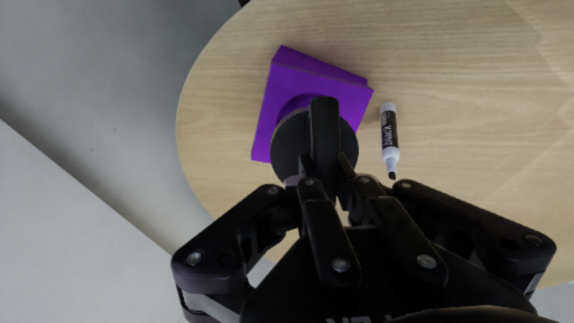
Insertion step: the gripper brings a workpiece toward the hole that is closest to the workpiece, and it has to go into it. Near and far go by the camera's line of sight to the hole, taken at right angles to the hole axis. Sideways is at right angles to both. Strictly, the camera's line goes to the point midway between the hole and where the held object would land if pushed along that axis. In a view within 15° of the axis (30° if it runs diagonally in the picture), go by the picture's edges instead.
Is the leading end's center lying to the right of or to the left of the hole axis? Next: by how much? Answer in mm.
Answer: left, 6.1 mm
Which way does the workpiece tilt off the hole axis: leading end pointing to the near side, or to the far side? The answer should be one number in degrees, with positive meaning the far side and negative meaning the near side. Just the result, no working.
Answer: +12
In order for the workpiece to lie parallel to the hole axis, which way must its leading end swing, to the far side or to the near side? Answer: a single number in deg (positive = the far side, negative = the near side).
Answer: -12
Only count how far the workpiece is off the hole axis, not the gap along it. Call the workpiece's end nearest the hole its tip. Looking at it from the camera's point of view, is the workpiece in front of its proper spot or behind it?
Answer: front
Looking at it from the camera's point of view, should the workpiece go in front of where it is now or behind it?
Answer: behind
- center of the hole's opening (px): (308, 124)
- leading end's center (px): (311, 147)
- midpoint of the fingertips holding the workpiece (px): (320, 165)
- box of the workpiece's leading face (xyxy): [269, 105, 351, 184]
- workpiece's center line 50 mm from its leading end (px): (321, 168)
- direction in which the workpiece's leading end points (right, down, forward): [-0.05, -0.33, 0.94]
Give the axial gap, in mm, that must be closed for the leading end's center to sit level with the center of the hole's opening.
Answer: Unclear at this size: probably 54 to 84 mm. A closer look would settle it.
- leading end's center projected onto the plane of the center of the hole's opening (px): (298, 115)
